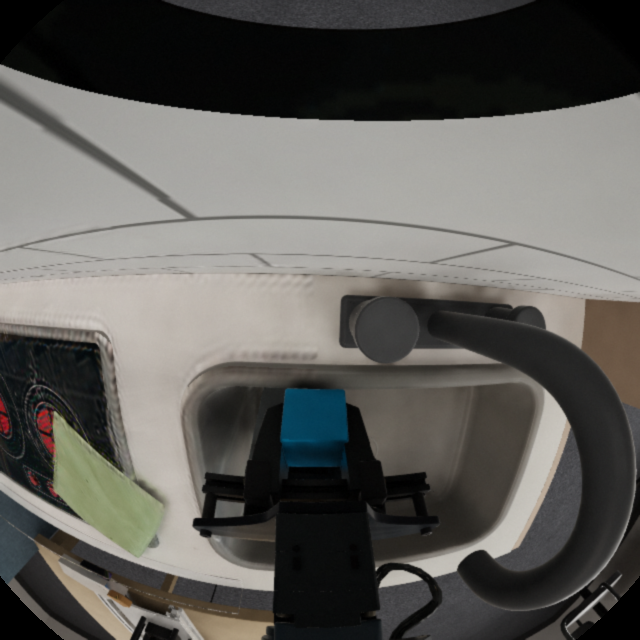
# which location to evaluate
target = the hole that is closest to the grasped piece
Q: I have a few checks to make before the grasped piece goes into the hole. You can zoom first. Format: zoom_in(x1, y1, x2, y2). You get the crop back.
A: zoom_in(250, 370, 400, 520)
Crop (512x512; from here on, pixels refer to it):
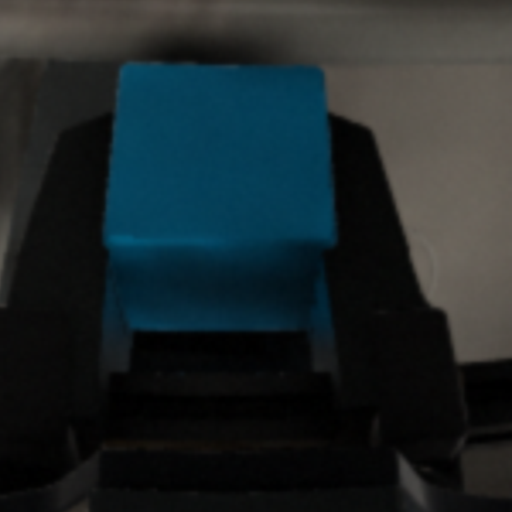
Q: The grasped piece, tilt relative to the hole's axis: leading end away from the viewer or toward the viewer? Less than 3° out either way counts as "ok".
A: Away
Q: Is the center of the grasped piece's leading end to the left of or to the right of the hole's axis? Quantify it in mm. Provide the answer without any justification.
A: 6.9 mm right
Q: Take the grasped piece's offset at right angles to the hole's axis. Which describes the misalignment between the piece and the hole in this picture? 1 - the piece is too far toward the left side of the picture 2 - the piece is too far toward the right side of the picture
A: 2
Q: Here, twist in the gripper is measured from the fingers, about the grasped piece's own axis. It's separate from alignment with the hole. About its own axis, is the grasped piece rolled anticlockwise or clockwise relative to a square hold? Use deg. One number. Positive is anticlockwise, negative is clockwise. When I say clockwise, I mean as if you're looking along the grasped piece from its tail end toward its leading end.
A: -2
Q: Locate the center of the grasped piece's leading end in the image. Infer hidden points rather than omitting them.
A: [215, 248]
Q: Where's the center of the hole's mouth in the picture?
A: [171, 263]
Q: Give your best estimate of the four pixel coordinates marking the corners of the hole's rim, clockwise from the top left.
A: [81, 174], [273, 187], [276, 358], [56, 344]
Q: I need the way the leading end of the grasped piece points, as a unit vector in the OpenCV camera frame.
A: [-0.06, 0.79, 0.61]
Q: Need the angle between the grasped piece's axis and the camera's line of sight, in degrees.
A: 28
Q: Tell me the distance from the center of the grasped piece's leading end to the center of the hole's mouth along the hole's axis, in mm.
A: 6.4
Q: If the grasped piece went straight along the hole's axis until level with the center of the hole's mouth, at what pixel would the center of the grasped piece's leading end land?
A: [213, 268]
